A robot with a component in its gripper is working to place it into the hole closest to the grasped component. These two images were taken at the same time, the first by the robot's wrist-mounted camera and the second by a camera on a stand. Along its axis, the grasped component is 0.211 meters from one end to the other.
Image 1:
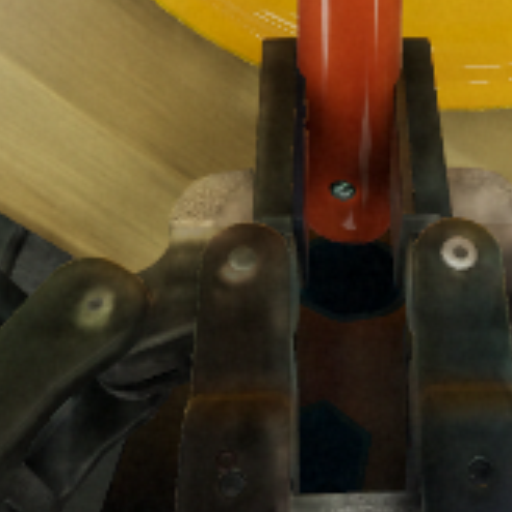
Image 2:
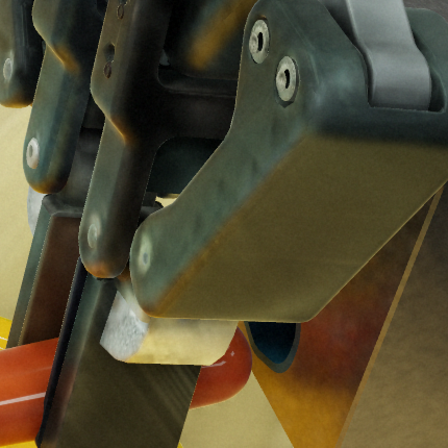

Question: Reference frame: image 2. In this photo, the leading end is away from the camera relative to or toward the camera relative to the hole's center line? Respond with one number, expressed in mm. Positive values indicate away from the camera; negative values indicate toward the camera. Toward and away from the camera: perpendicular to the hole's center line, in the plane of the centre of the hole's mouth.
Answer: +4.2
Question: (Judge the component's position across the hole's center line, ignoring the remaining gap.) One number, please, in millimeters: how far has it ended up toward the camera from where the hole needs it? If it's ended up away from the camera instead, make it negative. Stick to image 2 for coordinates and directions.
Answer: -4.2 mm
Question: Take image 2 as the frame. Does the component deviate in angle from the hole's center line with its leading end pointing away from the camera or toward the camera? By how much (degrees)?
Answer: Toward, 6 degrees
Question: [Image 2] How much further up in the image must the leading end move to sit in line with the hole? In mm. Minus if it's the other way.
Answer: +6.5
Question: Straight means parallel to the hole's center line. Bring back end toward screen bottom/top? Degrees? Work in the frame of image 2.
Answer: Toward screen top, 8°
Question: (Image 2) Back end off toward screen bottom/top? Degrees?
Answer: Toward screen bottom, 8°
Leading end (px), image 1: [348, 233]
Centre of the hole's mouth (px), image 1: [349, 275]
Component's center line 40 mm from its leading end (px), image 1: [348, 58]
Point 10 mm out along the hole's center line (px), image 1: [348, 245]
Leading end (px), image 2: [246, 348]
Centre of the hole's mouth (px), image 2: [268, 308]
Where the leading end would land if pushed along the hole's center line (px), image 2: [259, 347]
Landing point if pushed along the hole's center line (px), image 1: [349, 241]
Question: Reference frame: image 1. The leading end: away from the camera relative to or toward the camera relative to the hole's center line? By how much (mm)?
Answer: Away, 7.7 mm
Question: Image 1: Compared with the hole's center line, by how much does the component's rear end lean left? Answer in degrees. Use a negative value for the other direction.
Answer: -1
